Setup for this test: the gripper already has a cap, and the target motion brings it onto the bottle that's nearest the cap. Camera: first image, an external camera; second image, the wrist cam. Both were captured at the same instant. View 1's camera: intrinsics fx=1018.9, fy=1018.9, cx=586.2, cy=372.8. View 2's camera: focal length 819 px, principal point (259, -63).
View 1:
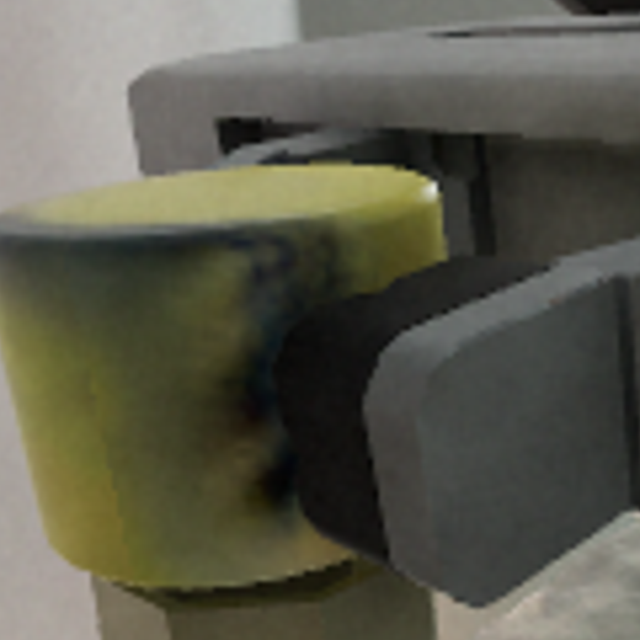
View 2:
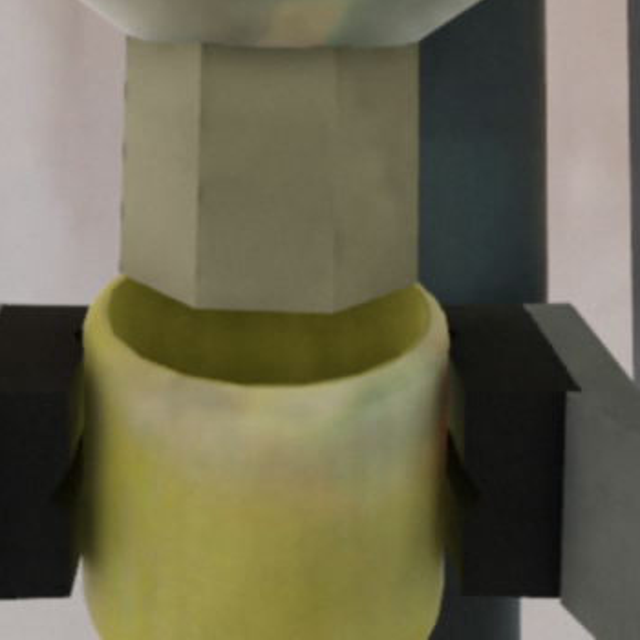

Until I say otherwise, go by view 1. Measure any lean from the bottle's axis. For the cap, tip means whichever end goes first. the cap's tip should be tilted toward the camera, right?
yes
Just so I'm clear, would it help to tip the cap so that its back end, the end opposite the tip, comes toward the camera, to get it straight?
No
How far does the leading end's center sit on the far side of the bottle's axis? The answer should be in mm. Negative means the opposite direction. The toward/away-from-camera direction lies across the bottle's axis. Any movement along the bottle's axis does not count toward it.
0
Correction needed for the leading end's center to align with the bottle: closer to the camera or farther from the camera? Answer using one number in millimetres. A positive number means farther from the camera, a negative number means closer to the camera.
0
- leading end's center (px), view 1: (268, 489)
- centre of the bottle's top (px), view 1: (273, 531)
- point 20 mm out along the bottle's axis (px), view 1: (249, 301)
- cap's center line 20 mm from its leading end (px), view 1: (228, 257)
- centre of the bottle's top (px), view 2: (269, 258)
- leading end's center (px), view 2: (266, 299)
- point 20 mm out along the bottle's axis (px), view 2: (266, 478)
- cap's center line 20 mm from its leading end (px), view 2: (263, 511)
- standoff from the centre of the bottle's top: 4 mm
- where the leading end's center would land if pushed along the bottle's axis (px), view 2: (266, 259)
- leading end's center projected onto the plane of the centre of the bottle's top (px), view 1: (272, 530)
